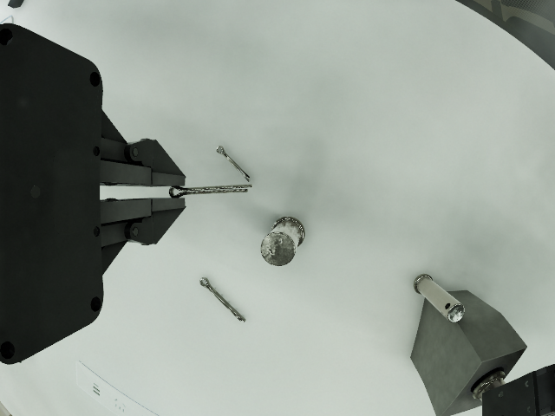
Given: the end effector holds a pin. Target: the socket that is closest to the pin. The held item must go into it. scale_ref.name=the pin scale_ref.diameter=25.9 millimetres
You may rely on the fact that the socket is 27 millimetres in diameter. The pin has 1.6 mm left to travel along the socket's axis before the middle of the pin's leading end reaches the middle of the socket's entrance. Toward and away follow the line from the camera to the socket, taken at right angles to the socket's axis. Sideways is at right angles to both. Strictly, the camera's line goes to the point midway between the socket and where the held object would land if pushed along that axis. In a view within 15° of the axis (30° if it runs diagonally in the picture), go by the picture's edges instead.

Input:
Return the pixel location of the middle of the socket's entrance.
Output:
(487,380)

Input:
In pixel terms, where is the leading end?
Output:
(487,383)

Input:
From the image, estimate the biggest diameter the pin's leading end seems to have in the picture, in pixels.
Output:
39

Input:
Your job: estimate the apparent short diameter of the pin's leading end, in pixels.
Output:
10

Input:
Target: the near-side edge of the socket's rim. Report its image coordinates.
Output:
(484,374)

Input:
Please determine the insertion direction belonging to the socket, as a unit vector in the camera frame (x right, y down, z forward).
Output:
[0.04, -0.34, 0.94]

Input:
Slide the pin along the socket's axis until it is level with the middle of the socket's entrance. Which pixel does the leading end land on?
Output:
(486,381)
